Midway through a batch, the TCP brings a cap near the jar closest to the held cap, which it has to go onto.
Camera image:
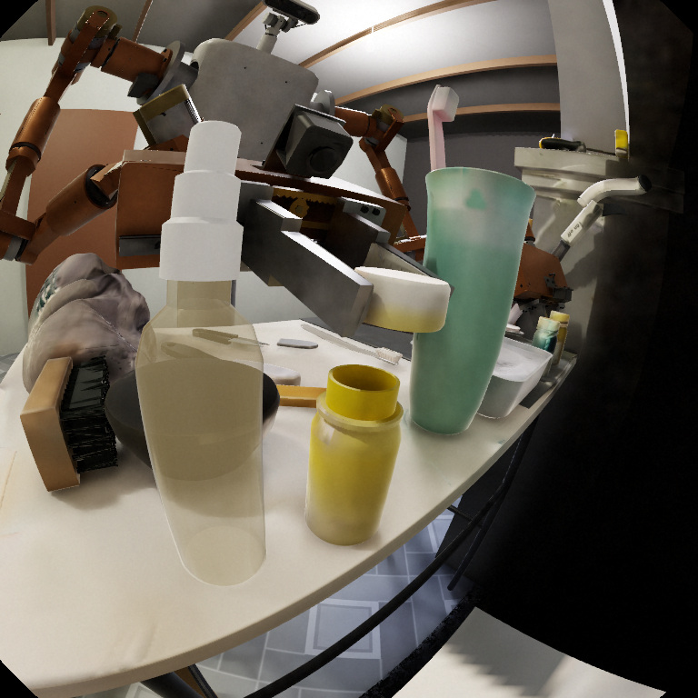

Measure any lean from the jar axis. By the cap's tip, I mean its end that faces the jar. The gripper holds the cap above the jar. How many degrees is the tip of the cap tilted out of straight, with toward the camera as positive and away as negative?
-2.4°
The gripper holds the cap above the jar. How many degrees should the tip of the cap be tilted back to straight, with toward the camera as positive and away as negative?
+2.4°
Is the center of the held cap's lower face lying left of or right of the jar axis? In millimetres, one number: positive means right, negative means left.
+7
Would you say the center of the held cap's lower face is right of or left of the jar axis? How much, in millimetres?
right, 7 mm
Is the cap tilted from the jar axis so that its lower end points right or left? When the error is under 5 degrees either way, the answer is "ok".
ok
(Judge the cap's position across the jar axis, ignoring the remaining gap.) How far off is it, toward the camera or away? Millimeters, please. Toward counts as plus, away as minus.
+6 mm
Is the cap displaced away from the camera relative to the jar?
No
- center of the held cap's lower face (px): (395, 318)
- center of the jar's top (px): (364, 377)
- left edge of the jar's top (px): (328, 371)
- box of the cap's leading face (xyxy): [345, 305, 443, 333]
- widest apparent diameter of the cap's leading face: 99 px
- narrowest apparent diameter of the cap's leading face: 22 px
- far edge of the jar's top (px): (367, 365)
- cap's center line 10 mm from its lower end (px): (400, 287)
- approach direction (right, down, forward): [-0.12, 0.95, 0.29]
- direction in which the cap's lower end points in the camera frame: [-0.13, 0.94, 0.33]
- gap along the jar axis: 24 mm
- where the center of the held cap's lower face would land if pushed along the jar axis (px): (383, 386)
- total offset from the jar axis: 9 mm
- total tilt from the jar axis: 2.6 degrees
